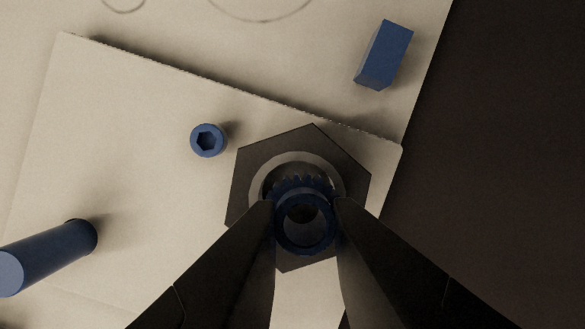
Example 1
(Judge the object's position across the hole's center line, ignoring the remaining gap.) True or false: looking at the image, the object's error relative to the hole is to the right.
True

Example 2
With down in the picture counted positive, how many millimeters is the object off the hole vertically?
1.9 mm
